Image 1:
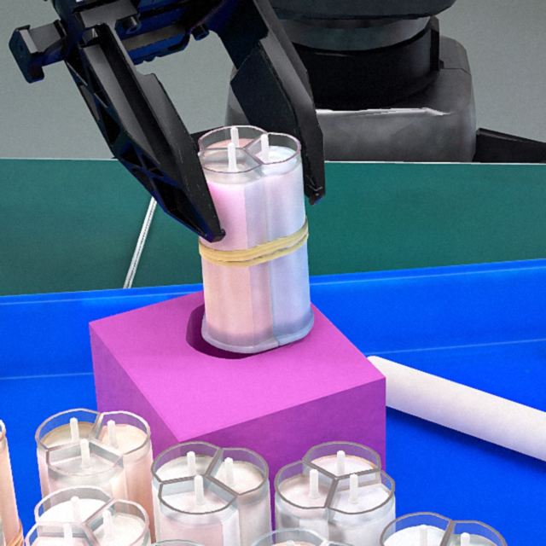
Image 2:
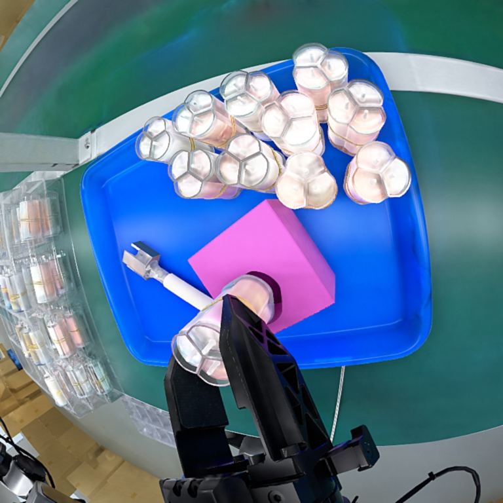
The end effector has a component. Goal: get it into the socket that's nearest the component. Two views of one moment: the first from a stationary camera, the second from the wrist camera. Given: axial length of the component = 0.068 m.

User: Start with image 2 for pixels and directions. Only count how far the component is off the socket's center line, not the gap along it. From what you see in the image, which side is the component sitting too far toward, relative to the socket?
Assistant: The left

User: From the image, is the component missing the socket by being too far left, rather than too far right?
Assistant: Yes

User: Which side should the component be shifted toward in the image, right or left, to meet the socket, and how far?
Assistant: Right, 4.6 mm

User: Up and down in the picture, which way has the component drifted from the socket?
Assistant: Down

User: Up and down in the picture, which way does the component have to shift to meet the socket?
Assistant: Up

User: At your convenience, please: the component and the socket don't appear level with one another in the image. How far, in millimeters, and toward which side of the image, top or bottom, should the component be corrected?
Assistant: Toward the top, 2.0 mm
